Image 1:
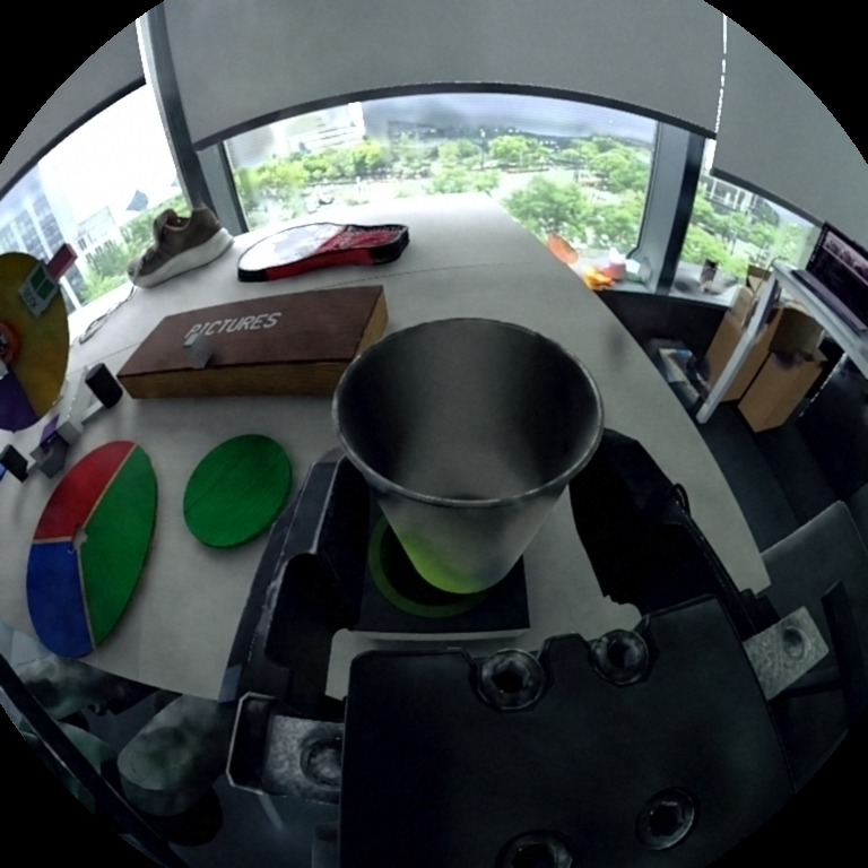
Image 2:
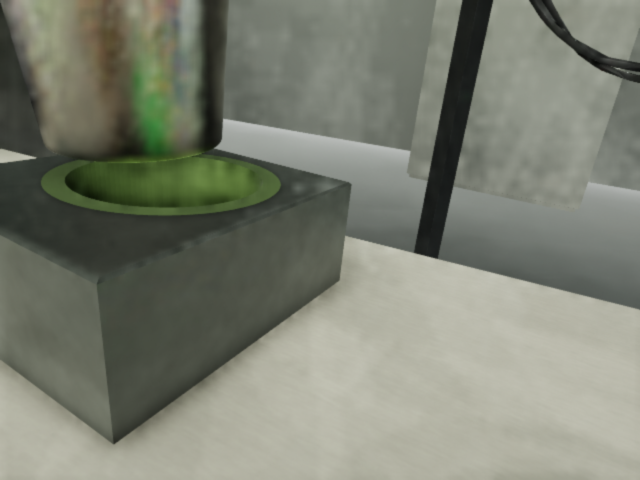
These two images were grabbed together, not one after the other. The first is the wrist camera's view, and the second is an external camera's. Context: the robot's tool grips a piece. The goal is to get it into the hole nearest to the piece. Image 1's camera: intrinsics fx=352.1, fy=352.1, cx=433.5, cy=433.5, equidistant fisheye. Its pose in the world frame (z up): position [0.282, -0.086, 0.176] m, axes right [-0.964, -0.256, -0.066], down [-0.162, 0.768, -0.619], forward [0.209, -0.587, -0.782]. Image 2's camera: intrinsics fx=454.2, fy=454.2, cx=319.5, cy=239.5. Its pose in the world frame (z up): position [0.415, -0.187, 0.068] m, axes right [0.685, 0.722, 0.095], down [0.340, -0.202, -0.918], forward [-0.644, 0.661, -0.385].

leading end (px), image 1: (463, 542)
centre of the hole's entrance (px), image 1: (436, 549)
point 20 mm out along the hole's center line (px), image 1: (433, 531)
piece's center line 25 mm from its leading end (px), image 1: (465, 512)
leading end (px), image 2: (138, 141)
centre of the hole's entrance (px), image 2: (169, 176)
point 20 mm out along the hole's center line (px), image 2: (167, 99)
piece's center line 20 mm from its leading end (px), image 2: (129, 63)
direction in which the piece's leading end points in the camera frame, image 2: [-0.05, 0.90, 0.42]
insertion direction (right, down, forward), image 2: [-0.09, 0.92, 0.38]
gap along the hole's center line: 7 mm
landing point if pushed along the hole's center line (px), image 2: (140, 168)
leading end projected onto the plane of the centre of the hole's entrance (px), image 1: (463, 548)
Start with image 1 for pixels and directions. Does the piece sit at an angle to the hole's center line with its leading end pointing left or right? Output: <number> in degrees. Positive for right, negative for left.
-1
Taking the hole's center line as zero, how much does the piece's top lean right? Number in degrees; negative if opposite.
1
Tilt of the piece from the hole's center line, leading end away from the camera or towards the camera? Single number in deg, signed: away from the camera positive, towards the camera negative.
-3
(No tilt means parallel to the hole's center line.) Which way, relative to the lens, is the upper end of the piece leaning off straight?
Away from the lens
